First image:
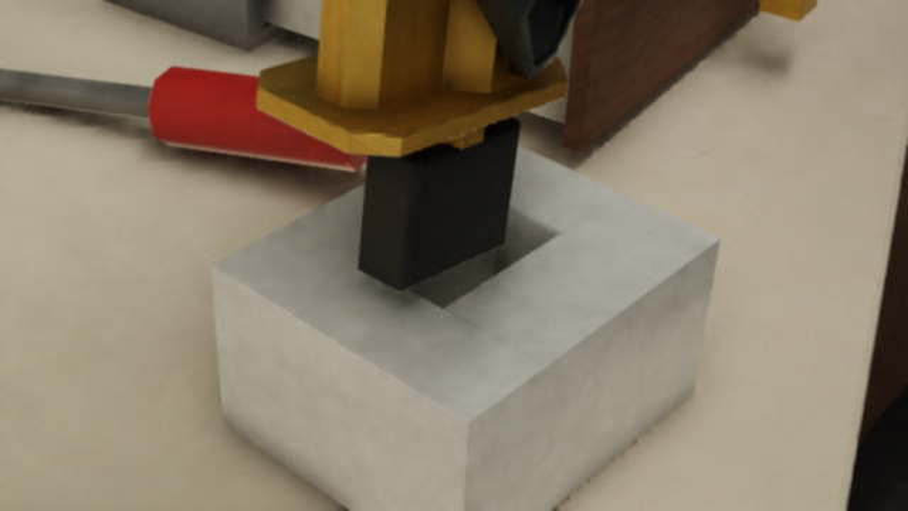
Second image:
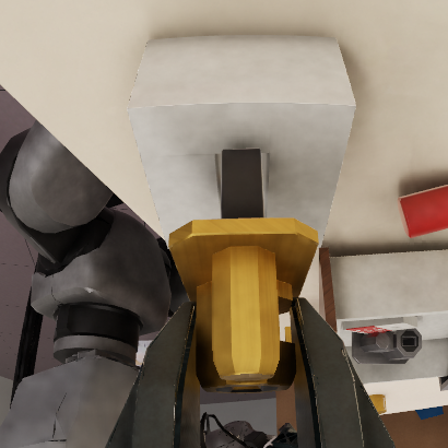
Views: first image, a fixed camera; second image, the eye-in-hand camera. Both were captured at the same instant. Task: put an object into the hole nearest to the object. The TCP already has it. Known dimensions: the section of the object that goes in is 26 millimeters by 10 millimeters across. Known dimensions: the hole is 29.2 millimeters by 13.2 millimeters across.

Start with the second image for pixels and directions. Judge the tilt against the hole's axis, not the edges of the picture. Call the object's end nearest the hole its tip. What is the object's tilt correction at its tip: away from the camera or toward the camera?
The tip needs 7° away from the camera.
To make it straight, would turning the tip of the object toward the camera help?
No
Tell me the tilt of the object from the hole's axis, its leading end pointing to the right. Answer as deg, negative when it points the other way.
-1
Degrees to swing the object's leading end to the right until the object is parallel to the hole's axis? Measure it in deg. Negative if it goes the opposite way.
+1
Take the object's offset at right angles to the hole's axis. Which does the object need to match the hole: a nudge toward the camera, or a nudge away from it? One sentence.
It needs a nudge away from the camera.
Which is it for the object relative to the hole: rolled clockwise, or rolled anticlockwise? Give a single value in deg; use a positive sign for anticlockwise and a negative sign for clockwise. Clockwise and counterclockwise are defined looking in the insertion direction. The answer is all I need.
-1
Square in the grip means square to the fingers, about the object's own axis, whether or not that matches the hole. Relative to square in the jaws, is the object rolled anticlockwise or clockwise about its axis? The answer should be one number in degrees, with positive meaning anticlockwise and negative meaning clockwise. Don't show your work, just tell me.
-1
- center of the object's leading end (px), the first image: (432, 259)
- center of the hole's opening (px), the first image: (472, 250)
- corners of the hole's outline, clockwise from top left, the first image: (379, 270), (497, 200), (560, 231), (443, 306)
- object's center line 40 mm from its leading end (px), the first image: (458, 22)
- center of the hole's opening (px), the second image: (243, 189)
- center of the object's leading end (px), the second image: (241, 175)
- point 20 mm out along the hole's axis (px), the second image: (243, 246)
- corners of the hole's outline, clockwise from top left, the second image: (216, 154), (268, 154), (265, 218), (222, 219)
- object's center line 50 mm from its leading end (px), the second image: (245, 359)
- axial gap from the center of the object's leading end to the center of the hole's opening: 3.5 mm
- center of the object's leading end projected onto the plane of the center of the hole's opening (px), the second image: (241, 166)
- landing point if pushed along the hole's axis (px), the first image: (431, 276)
